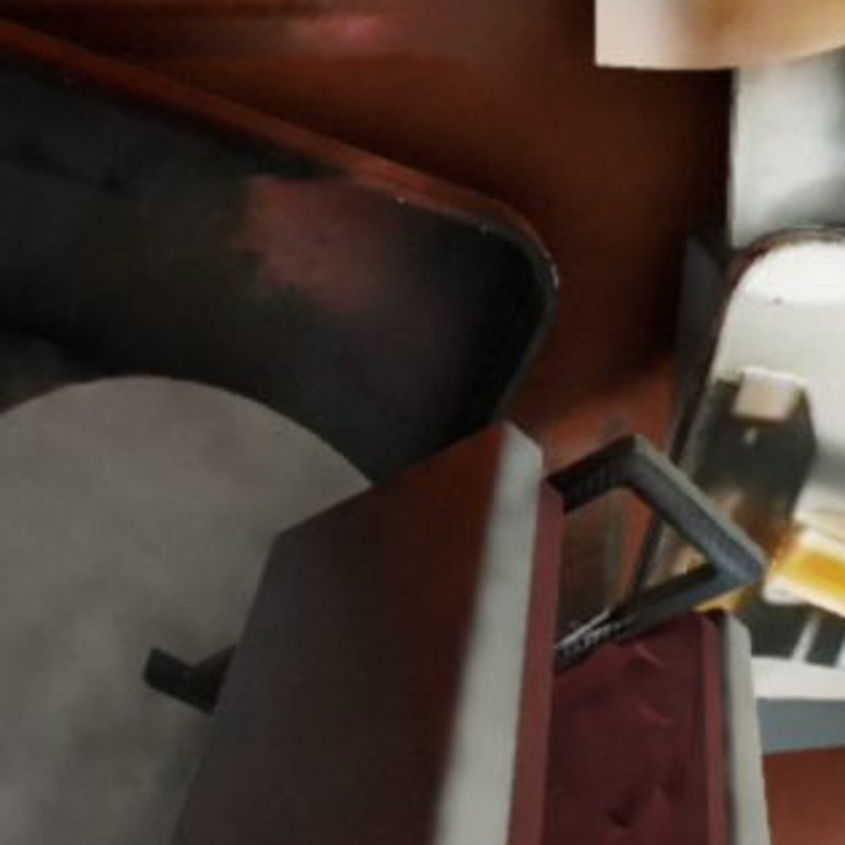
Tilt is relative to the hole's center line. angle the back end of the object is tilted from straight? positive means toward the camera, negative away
-7°

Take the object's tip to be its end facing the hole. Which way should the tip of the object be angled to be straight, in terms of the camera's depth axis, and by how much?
Away from the camera, 7°

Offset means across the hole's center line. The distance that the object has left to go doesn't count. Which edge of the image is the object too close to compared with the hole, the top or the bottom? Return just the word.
bottom

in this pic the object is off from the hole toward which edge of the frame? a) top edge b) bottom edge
b
